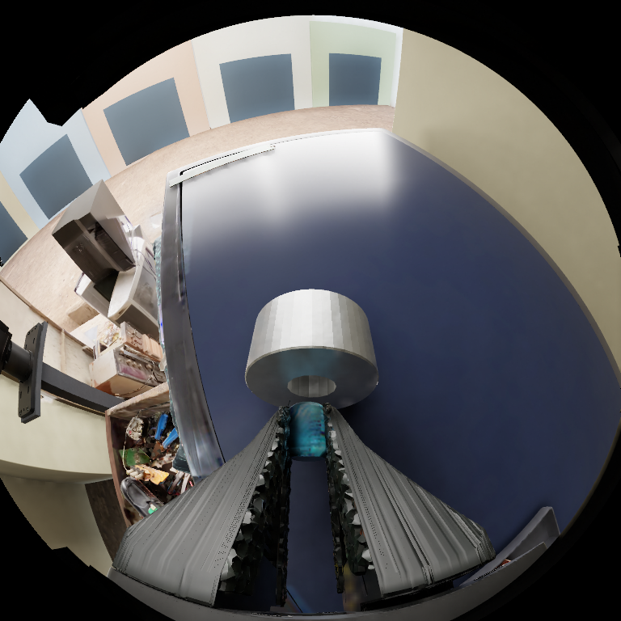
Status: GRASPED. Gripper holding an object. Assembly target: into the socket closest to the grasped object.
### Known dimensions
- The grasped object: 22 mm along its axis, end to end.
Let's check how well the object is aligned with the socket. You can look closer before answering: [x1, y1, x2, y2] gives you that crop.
[250, 370, 380, 500]
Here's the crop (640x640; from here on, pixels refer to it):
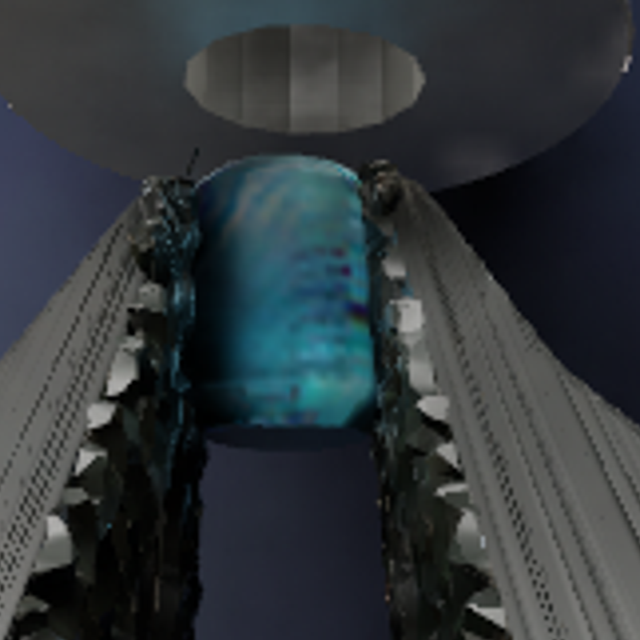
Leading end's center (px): (284, 184)
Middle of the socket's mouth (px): (304, 83)
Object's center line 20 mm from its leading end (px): (282, 413)
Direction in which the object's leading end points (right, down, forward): [0.00, -0.69, 0.72]
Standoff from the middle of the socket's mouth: 8.8 mm
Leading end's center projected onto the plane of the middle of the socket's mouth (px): (285, 93)
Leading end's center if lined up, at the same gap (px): (303, 176)

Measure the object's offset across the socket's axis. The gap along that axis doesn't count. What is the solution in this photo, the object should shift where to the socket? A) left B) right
B

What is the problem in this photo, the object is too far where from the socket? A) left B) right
A

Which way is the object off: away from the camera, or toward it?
away
